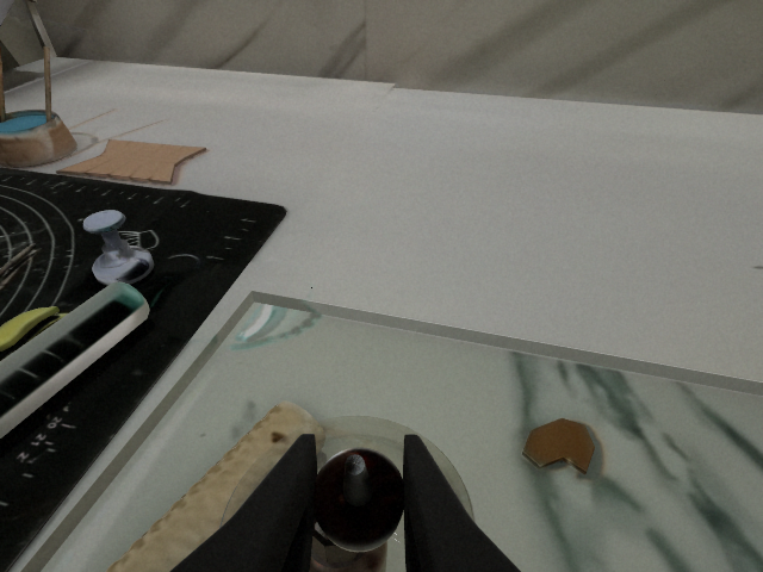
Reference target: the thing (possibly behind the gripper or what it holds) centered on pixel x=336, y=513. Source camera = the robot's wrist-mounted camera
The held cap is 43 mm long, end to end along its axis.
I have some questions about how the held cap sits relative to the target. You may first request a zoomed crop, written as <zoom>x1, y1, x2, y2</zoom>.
<zoom>190, 290, 470, 570</zoom>
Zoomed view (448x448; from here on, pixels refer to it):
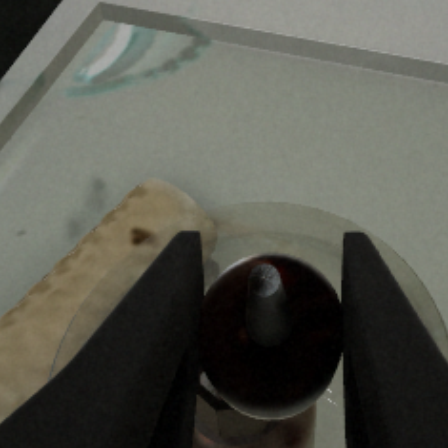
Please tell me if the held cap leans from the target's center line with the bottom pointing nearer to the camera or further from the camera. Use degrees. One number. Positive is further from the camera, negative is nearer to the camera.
17
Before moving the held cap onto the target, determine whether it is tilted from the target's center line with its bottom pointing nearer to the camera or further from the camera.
Further
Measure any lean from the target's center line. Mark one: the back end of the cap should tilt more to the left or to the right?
right
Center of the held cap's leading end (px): x=272, y=344
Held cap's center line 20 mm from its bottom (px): x=269, y=319
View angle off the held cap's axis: 8°
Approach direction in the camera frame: [-0.01, 0.77, 0.64]
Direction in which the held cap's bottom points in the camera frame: [-0.02, 0.55, 0.83]
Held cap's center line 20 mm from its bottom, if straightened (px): x=269, y=274
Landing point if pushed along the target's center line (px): x=273, y=352
